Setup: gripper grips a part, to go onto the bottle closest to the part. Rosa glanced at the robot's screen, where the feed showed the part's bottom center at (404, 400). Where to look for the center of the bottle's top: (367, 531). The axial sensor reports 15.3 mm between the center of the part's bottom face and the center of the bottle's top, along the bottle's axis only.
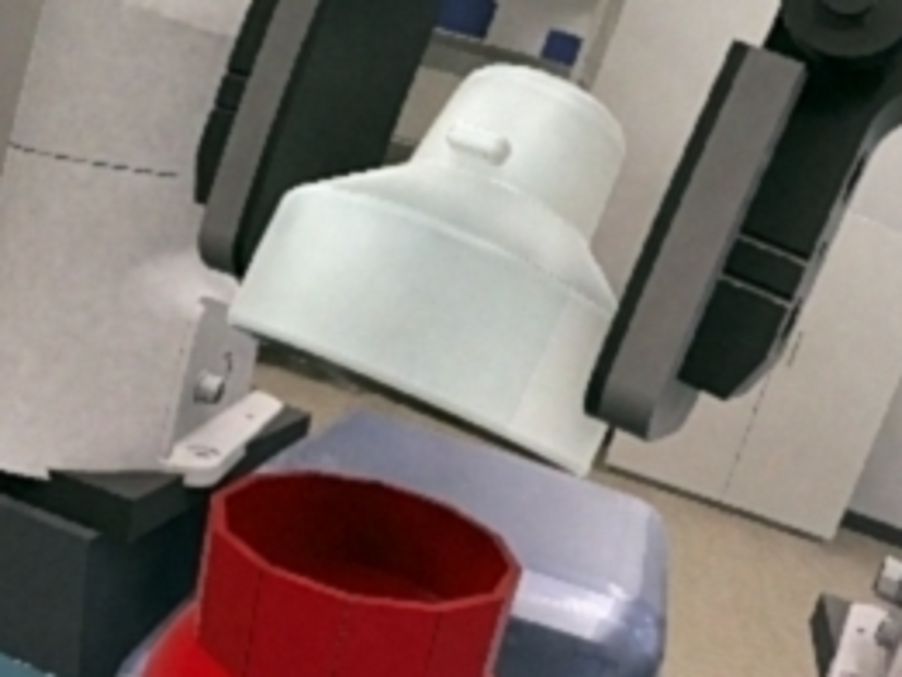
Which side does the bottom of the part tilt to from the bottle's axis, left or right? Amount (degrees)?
left, 9 degrees

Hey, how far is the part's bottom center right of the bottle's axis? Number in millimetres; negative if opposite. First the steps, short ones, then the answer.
Bottom at (404, 400), bottle at (367, 531)
Gap along the axis ≈ 15.3 mm
Pushed straight on, it lands at (369, 533)
Its miss has a component of 3.1 px right
Scale that way ≈ 9.0 px/mm
Offset = 3.1 / 9.0 = 0.3 mm
=> 0.3

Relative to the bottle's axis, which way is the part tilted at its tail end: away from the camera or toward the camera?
away

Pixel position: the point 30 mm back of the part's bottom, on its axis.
(527, 149)

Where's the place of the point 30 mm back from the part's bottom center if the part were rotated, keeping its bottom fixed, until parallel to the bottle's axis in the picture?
(491, 121)
